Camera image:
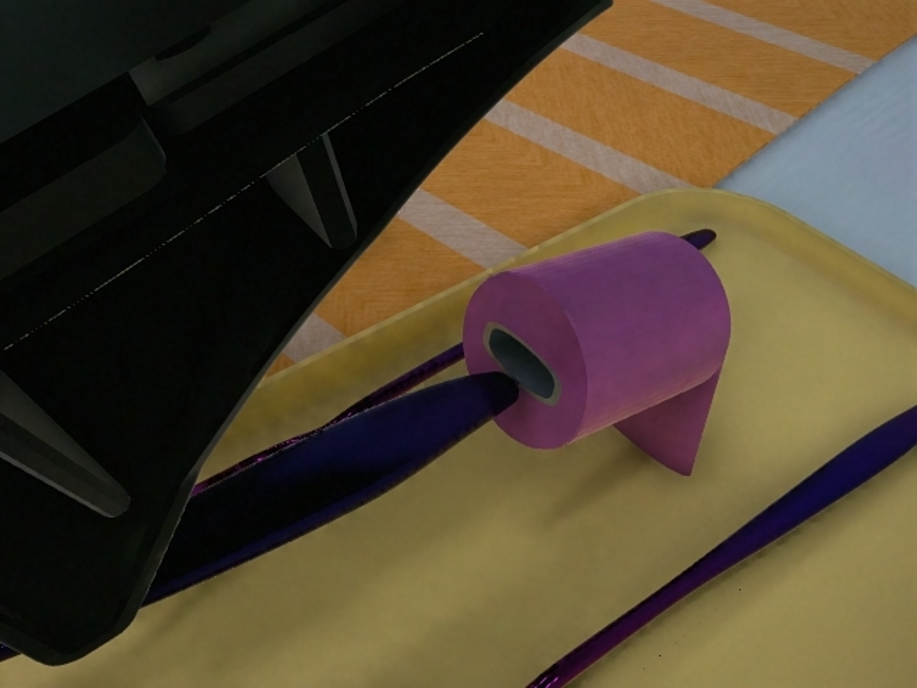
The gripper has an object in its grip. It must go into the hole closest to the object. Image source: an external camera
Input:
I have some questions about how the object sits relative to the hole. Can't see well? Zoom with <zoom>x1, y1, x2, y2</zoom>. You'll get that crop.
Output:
<zoom>330, 280, 660, 610</zoom>
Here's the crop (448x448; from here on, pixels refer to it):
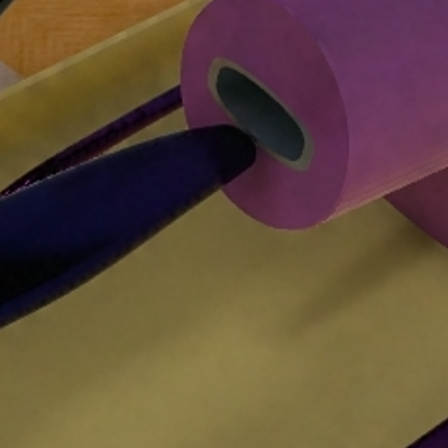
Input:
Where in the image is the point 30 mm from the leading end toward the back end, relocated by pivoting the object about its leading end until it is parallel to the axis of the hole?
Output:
(86,200)
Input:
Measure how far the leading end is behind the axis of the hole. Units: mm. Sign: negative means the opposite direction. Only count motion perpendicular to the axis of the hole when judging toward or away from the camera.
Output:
3.6
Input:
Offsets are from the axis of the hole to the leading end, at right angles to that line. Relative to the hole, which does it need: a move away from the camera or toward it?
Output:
toward
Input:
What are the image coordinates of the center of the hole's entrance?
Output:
(258,112)
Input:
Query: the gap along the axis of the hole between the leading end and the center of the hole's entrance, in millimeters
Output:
0.3 mm
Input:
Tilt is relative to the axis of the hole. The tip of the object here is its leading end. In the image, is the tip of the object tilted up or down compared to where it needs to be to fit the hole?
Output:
up
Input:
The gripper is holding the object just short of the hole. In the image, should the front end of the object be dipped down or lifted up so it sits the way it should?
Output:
down
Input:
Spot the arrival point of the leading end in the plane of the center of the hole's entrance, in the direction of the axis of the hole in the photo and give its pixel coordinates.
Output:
(251,138)
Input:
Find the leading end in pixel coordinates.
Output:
(250,138)
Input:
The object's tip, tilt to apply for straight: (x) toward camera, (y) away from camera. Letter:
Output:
y
